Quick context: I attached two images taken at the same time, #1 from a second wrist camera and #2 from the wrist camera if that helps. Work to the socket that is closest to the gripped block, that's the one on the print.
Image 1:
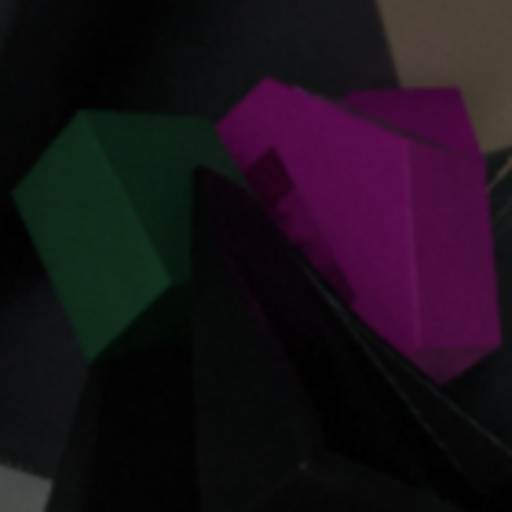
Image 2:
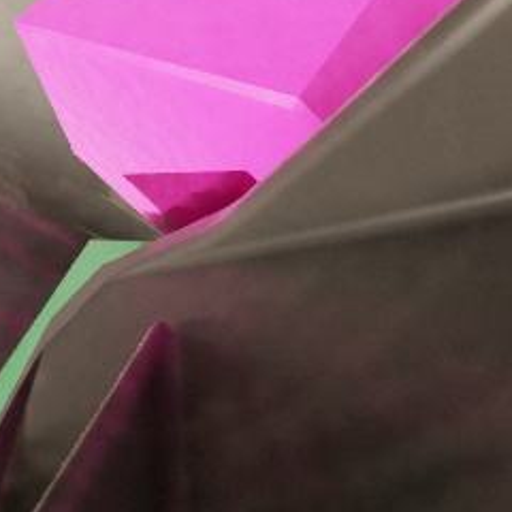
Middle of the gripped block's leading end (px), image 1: x=213, y=224
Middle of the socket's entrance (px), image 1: x=269, y=254
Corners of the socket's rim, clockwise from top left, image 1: x=194, y=217, x=272, y=144, x=357, y=299, x=266, y=370
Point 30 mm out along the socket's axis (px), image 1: x=171, y=245
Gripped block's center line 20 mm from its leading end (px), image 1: x=147, y=229
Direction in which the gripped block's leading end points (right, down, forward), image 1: [0.62, 0.05, 0.78]
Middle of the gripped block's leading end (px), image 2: x=199, y=291
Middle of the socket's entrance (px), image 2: x=238, y=240
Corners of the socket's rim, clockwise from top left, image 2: x=121, y=174, x=246, y=170, x=419, y=341, x=234, y=279
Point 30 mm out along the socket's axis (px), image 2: x=88, y=453
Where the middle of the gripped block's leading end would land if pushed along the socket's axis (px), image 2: x=225, y=254
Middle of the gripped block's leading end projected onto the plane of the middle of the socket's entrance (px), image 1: x=234, y=227

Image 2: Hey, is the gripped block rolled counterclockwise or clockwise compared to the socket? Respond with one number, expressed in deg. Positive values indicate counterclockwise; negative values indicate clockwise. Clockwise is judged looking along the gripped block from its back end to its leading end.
0

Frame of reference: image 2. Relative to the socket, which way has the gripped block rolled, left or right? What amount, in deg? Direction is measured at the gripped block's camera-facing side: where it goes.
0°

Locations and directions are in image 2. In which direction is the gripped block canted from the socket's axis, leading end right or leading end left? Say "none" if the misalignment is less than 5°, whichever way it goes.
Left

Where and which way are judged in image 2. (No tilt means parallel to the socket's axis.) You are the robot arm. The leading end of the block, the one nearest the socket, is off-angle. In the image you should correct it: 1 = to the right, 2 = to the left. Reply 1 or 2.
1

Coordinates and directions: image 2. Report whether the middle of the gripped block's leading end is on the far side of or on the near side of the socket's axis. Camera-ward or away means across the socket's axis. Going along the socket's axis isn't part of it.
Far side

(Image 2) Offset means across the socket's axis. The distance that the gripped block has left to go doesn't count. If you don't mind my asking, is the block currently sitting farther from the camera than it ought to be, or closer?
farther

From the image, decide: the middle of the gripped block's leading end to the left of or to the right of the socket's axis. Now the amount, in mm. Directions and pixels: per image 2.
Left, 0.4 mm

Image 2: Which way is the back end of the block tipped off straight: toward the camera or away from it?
The back end is tipped toward the camera.

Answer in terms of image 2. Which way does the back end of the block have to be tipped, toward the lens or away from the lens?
Away from the lens
